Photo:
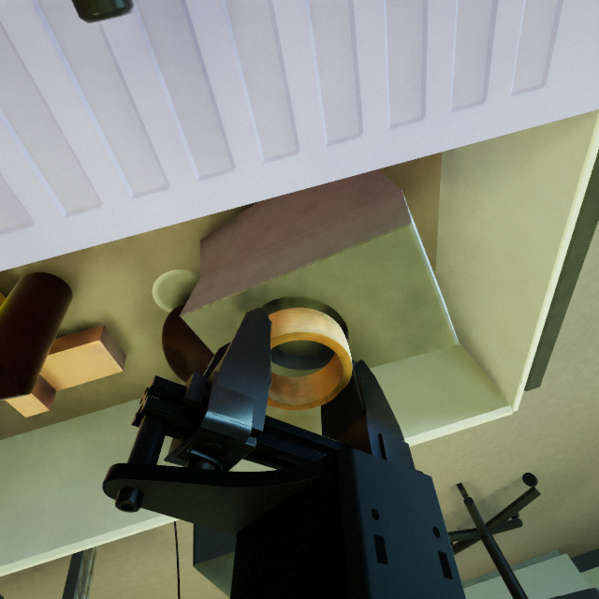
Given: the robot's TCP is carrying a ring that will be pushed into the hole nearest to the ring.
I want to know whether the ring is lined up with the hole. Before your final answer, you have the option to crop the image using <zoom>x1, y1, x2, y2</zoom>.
<zoom>190, 280, 390, 480</zoom>
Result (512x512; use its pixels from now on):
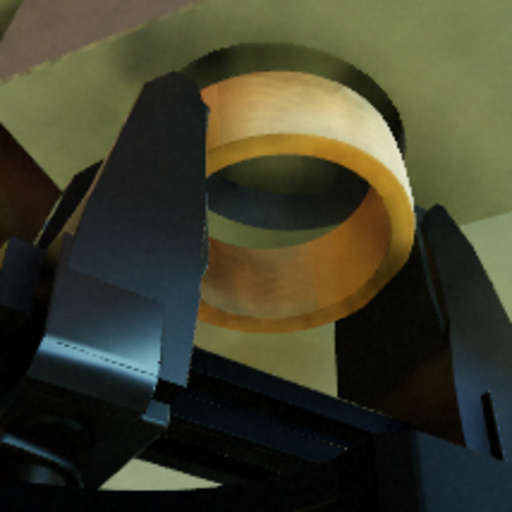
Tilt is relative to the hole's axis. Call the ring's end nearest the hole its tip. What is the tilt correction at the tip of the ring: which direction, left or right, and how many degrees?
Right, 10°
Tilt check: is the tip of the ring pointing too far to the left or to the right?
left
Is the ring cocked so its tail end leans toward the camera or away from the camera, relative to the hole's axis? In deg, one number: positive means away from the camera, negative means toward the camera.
-5
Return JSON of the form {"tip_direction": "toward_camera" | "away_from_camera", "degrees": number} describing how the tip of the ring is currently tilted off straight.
{"tip_direction": "away_from_camera", "degrees": 5}
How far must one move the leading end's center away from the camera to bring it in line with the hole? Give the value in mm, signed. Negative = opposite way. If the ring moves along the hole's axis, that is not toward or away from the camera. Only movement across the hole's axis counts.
0.4
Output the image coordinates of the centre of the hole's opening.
[277, 144]
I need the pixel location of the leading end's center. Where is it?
[271, 174]
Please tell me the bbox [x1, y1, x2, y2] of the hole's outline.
[151, 42, 404, 230]
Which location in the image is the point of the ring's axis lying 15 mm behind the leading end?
[279, 242]
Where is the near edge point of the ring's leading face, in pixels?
[285, 69]
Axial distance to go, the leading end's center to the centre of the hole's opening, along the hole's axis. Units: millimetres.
7.5 mm
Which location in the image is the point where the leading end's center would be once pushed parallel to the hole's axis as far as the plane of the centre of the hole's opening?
[276, 141]
